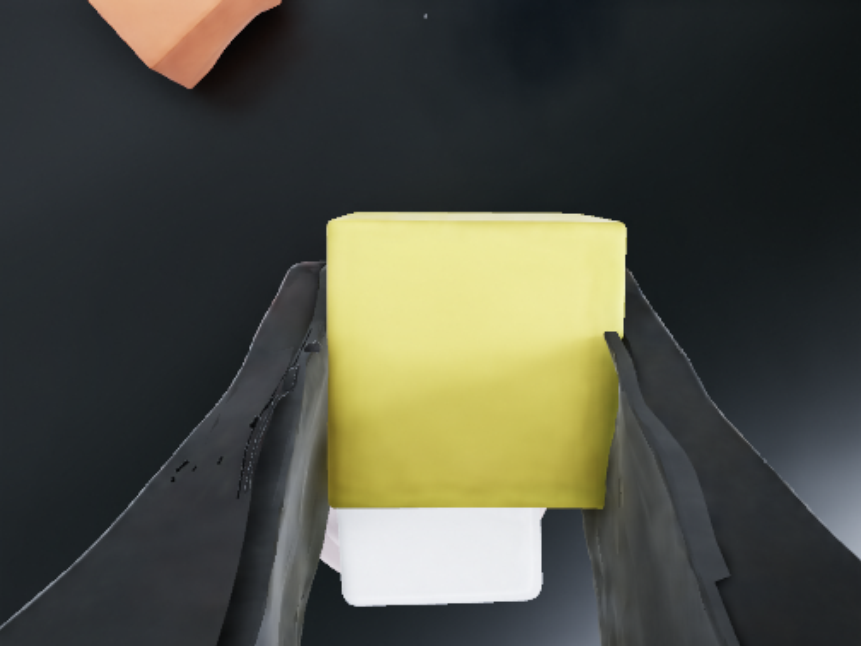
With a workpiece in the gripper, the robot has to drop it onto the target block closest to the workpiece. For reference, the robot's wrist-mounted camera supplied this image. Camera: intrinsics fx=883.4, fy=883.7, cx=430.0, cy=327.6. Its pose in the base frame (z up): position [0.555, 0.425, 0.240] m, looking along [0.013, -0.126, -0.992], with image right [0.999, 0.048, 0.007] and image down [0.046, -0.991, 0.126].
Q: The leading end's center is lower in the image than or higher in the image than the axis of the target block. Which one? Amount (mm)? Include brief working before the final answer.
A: Leading end at (464, 326), target block at (438, 514)
Gap along the axis ≈ 4.0 mm
Pushed straight on, it lands at (463, 323)
Its miss has a component of 191.2 px up in the image
Scale that way ≈ 6.07 px/mm
Offset = 191.2 / 6.07 = 31.5 mm
So: Higher, 31.5 mm

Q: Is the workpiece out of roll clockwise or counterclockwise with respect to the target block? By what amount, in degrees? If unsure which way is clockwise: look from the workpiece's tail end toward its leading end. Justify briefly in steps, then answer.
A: Across its leading end, its midline runs from (353, 325) to (575, 327)
Matched to the target block, that would run from (353, 331) to (575, 321)
So it's rolled about 3° clockwise
So: Clockwise, 3°

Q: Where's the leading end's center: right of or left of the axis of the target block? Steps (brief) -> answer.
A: Leading end at (464, 326), target block at (438, 514)
Gap along the axis ≈ 4.0 mm
Pushed straight on, it lands at (463, 323)
Its miss has a component of 24.0 px right
Scale that way ≈ 6.2 px/mm
Offset = 24.0 / 6.2 = 3.9 mm
So: Right

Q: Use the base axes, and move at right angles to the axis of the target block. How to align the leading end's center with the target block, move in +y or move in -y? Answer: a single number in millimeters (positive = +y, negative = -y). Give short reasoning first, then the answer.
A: Move right ≈ -3.9 mm, along [1.00, 0.05, 0.00]
Move down in the image ≈ 31.5 mm, along [0.05, -1.00, 0.00]
y: -3.9 × 0.05 + 31.5 × -1.0 = -31.7 mm
So: -31.7

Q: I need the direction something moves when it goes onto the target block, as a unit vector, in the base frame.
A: [0.00, 0.00, -1.00]

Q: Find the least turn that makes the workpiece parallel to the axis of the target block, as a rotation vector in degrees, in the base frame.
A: [-2, 0, 0]

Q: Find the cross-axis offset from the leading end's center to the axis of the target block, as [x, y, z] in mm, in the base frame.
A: [-2.4, -31.6, 0.0]

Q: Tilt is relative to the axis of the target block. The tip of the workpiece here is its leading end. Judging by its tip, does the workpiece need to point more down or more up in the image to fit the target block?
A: down

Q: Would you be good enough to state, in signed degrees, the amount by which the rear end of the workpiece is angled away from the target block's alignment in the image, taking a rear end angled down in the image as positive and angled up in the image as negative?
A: +2°
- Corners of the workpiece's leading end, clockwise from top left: (352, 211), (578, 213), (571, 436), (354, 435)
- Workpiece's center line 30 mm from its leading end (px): (473, 364)
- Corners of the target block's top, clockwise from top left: (333, 424), (535, 415), (541, 602), (344, 611)
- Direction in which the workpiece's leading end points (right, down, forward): [0.00, -0.16, 0.99]
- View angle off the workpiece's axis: 9°
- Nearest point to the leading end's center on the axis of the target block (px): (439, 522)
